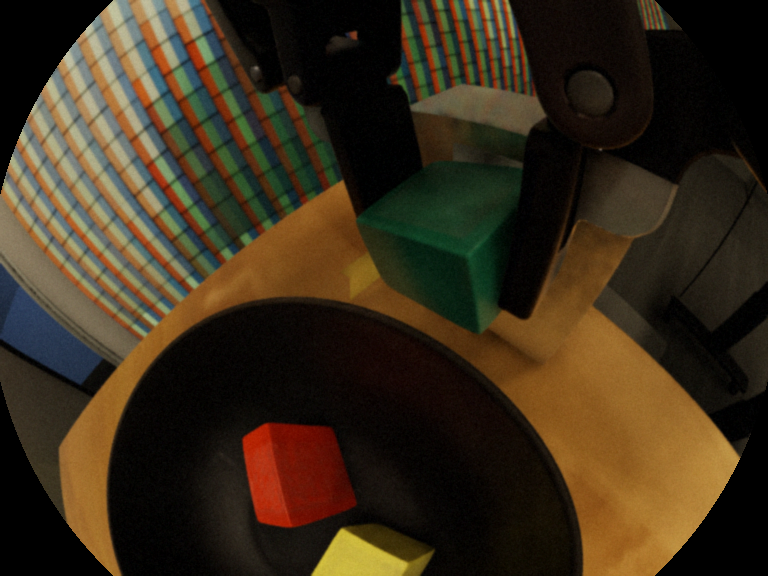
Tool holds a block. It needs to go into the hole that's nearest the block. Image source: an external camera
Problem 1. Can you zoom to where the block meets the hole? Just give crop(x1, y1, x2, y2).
crop(340, 20, 620, 300)
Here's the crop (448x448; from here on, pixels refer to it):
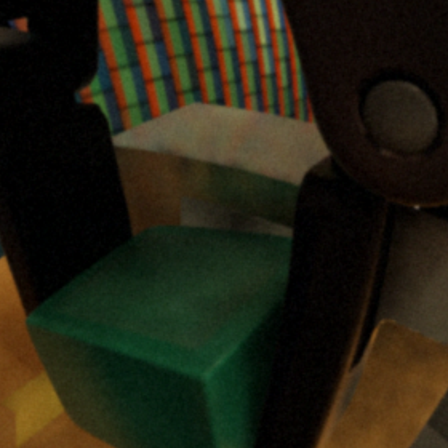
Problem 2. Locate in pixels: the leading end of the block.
(241, 286)
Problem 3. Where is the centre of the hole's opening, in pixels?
(262, 281)
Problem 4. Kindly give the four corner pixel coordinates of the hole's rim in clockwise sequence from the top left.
(173, 192), (375, 262), (340, 375), (182, 298)
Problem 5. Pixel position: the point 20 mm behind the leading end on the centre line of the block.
(174, 351)
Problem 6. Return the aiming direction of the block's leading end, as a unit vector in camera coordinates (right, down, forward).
[0.70, -0.66, 0.27]
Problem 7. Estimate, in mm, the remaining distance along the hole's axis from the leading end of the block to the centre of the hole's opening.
3.4 mm
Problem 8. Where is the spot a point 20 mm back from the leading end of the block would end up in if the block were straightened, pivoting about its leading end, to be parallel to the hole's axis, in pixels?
(174, 353)
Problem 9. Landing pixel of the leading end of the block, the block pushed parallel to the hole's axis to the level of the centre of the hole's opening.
(250, 277)
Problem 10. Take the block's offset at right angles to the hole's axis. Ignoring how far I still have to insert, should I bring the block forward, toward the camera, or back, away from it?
I should bring it forward.
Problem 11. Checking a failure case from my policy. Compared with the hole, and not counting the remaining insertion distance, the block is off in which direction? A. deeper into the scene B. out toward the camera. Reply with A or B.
A
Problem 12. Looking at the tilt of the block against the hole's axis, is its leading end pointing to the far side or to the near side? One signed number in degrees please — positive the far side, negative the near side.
0
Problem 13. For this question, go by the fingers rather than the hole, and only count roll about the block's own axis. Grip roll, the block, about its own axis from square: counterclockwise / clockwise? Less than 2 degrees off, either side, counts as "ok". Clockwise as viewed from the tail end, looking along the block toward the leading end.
counterclockwise
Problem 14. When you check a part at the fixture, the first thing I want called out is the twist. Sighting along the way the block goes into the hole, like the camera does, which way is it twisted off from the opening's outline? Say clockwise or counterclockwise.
counterclockwise
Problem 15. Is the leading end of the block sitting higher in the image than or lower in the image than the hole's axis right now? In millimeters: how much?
2.0 mm higher
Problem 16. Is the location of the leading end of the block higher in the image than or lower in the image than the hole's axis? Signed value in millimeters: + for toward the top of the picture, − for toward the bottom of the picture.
2.0
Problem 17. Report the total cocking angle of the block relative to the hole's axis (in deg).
1
